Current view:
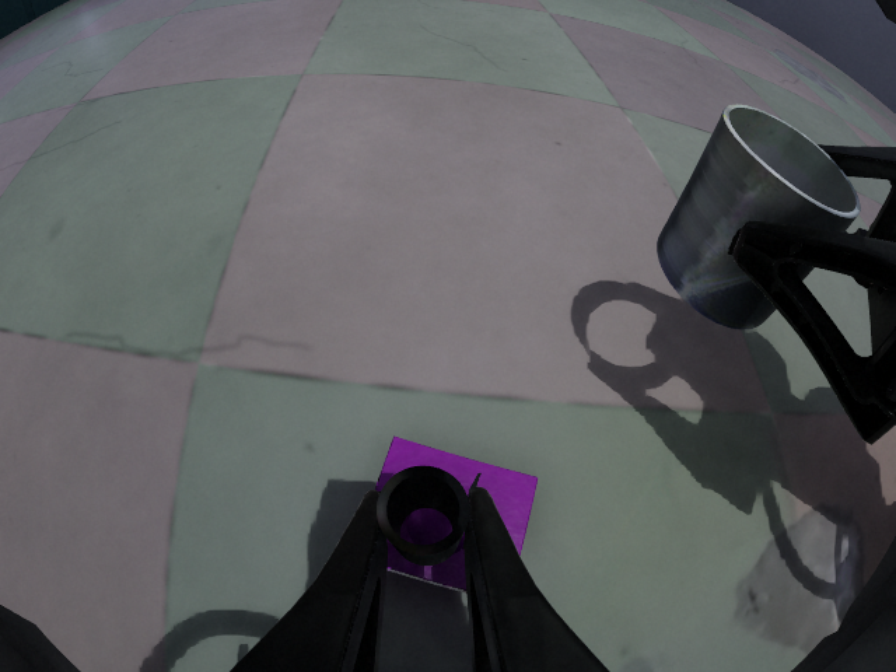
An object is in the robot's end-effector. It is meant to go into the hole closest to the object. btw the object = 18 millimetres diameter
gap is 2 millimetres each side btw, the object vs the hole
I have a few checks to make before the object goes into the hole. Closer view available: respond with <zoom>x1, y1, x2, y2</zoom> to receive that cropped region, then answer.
<zoom>330, 440, 530, 640</zoom>
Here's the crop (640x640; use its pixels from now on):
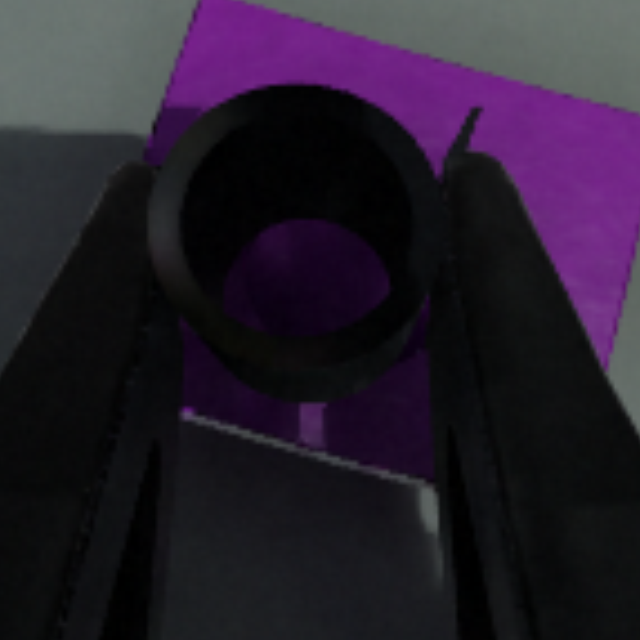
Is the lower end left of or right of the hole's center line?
left
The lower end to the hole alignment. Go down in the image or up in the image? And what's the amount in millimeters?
up, 6.1 mm
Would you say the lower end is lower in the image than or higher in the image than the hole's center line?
lower
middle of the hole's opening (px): [355, 260]
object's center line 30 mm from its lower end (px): [298, 238]
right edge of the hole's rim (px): [468, 261]
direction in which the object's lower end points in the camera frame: [-0.03, 0.54, 0.84]
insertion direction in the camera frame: [-0.08, 0.53, 0.84]
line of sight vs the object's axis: 8 deg
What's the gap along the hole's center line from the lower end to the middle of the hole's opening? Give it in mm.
Hard to tell from nearly end-on: probably 15 to 30 mm. A look from the side would help.
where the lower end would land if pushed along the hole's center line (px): [301, 321]
